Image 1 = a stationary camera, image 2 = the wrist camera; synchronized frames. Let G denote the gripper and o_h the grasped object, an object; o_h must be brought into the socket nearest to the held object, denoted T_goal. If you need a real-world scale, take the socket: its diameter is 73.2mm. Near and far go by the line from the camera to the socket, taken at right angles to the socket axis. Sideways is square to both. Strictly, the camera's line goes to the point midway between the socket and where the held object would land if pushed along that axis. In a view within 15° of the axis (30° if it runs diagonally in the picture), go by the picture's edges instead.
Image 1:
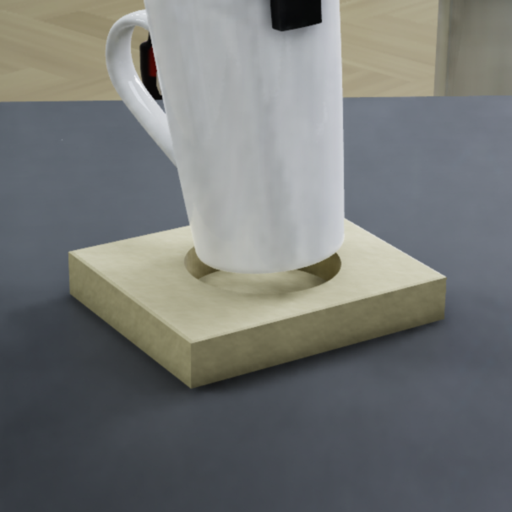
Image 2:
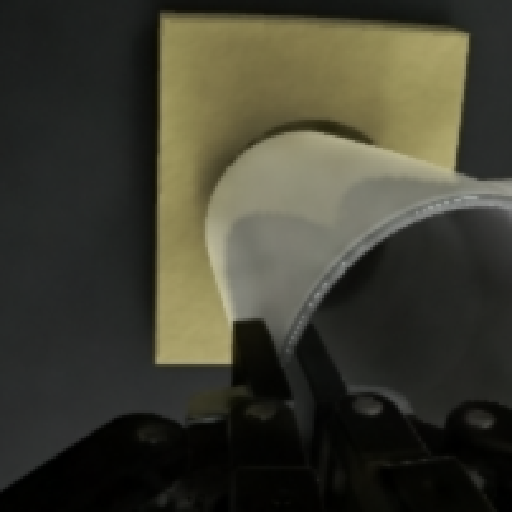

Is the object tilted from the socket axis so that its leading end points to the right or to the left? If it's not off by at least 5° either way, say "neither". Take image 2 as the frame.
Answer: left
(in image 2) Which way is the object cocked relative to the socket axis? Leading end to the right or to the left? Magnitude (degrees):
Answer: left, 6.7°
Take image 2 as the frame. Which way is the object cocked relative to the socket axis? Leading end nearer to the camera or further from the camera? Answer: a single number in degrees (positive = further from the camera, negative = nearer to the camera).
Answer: 1.2
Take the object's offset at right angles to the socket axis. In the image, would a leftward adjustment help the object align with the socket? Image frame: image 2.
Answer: No
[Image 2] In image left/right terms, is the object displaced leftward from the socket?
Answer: Yes
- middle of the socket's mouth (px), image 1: (263, 261)
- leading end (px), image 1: (270, 246)
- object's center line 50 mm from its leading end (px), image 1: (259, 142)
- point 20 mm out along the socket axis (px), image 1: (263, 221)
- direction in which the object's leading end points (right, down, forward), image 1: [0.07, 0.91, 0.40]
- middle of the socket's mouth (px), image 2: (310, 215)
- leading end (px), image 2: (298, 224)
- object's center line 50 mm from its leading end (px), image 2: (342, 269)
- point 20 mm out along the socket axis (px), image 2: (320, 234)
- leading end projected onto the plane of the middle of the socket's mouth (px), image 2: (293, 215)
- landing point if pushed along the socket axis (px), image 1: (270, 265)
